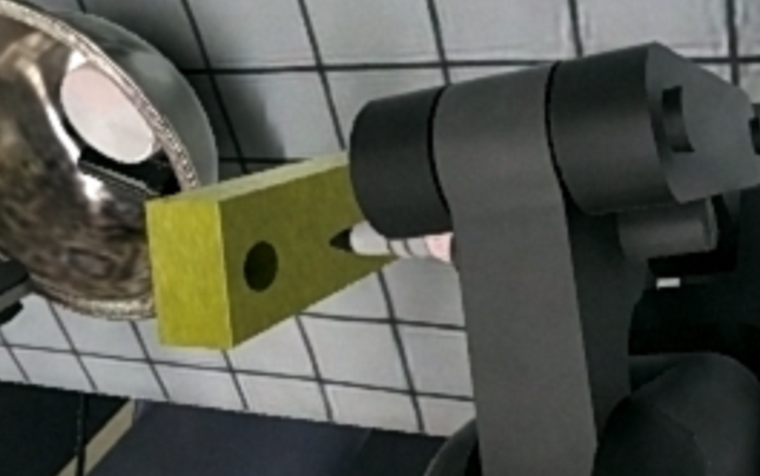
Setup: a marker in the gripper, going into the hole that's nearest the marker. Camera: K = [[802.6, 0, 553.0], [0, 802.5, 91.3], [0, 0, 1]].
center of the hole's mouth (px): (261, 266)
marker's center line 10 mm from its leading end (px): (366, 237)
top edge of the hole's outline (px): (263, 241)
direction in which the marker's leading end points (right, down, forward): [-0.93, 0.18, 0.33]
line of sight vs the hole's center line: 51°
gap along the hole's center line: 24.4 mm
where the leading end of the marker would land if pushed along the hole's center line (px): (246, 241)
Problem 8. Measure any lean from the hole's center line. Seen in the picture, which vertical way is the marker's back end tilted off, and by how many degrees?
Up, 7°
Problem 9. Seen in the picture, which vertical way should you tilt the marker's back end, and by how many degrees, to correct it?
Down, 7°
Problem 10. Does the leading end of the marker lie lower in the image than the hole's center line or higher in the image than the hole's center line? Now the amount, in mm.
6.0 mm higher
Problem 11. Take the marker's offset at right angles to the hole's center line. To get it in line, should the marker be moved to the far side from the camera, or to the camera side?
To the far side from the camera, 6.2 mm.
